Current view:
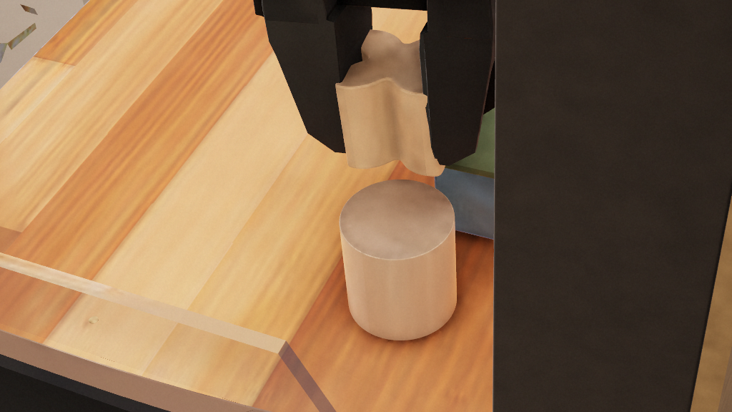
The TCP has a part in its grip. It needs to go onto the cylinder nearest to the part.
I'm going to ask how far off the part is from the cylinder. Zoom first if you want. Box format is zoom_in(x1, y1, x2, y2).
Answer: zoom_in(210, 0, 520, 310)
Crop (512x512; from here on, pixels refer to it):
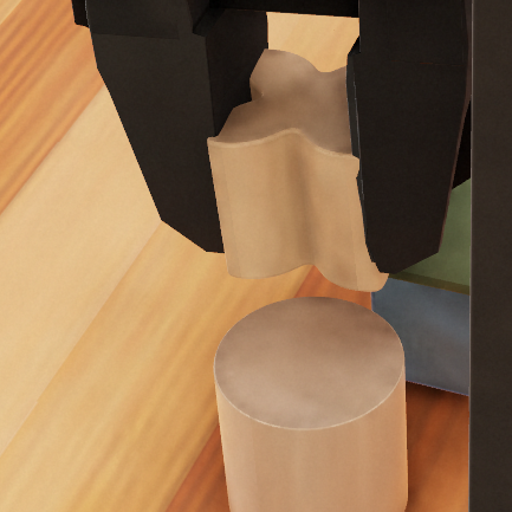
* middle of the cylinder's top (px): (308,359)
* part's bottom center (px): (325,236)
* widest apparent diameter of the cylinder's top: 191 px
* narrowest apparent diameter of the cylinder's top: 132 px
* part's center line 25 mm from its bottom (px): (309,100)
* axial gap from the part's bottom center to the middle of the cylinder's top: 10.2 mm
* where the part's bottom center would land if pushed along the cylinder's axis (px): (328,286)
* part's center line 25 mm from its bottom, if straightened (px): (317,104)
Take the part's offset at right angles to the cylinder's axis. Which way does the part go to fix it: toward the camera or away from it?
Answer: Toward the camera, 16.1 mm.
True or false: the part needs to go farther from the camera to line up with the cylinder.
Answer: False
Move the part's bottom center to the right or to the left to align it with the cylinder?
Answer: left
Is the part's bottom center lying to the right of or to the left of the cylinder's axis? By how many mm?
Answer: right, 3.7 mm
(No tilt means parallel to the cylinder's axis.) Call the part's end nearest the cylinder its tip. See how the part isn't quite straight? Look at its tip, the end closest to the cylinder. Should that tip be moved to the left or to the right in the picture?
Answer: Left
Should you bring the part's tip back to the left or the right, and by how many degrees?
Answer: The left, 2.6°
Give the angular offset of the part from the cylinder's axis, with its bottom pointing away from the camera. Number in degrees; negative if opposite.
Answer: -2.7
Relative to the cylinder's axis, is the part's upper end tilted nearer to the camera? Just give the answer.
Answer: no
